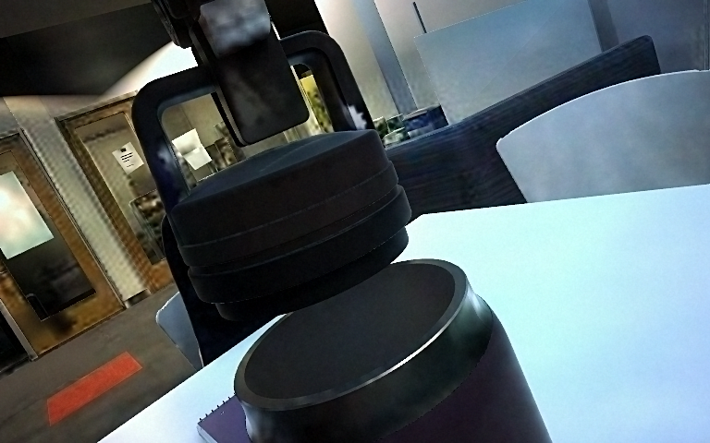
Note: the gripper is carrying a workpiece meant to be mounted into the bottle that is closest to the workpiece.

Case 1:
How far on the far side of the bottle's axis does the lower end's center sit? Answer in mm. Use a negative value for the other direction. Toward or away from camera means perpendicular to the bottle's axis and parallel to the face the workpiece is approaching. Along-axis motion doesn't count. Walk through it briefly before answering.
Lower end at [314, 269], bottle at [348, 321]
Gap along the axis ≈ 13.3 mm
Pushed straight in, it lands at [330, 301]
Its miss has a component of 25.3 px away from the camera
Scale that way ≈ 1.08 px/mm
Offset = 25.3 / 1.08 = 23.4 mm
So: +23.4
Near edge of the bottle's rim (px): [374, 371]
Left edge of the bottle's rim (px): [244, 375]
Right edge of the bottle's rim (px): [446, 269]
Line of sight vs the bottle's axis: 68 degrees
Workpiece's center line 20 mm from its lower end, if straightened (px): [288, 218]
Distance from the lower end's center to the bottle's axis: 23.5 mm
